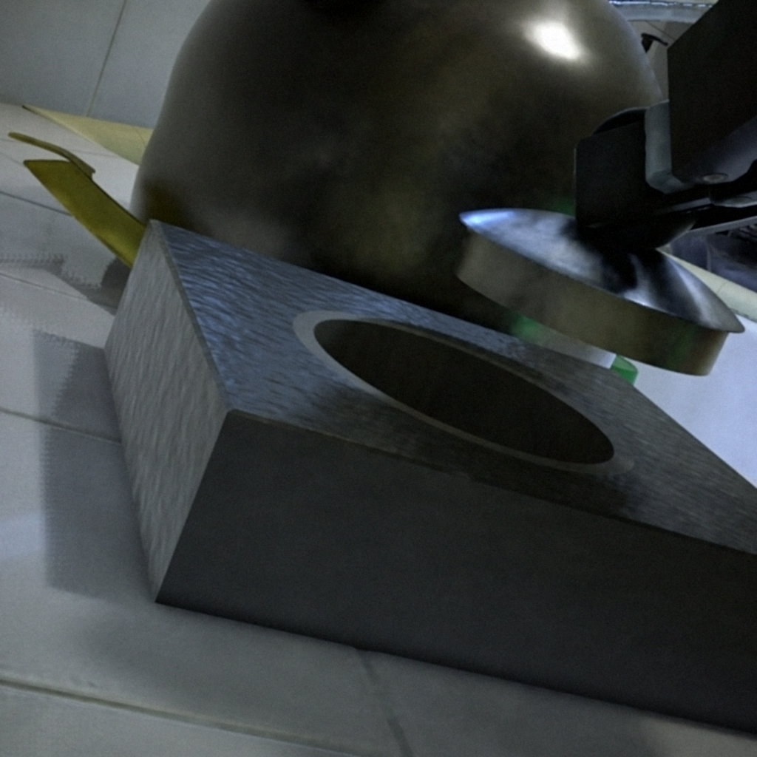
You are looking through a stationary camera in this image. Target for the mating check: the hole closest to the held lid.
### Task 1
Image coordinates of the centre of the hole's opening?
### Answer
(464, 387)

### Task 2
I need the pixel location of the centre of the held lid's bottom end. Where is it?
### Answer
(580, 318)

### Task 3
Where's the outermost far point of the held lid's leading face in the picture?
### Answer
(584, 301)

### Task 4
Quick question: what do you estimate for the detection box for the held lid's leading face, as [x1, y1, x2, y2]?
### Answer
[452, 265, 710, 376]

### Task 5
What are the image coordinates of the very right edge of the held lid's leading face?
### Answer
(710, 371)

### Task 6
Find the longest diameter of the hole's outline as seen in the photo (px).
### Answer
325 px

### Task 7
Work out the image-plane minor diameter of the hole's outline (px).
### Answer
74 px

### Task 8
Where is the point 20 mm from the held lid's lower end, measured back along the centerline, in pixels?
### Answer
(612, 242)

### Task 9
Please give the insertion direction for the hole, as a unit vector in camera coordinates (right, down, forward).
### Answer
[-0.37, 0.90, 0.24]

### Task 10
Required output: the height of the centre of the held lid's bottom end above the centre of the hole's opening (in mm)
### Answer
22 mm

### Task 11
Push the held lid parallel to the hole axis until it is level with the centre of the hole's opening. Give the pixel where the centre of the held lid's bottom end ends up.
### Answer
(544, 398)

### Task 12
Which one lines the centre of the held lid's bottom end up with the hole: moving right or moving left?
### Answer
left

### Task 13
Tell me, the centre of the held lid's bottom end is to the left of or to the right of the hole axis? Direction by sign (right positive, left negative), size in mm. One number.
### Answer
19

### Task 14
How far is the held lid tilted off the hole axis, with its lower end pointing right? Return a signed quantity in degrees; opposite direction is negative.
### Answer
1

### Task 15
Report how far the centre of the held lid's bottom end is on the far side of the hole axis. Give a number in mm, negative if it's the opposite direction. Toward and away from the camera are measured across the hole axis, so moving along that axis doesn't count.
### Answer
24

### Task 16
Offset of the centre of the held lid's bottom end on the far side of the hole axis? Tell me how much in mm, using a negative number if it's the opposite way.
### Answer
24
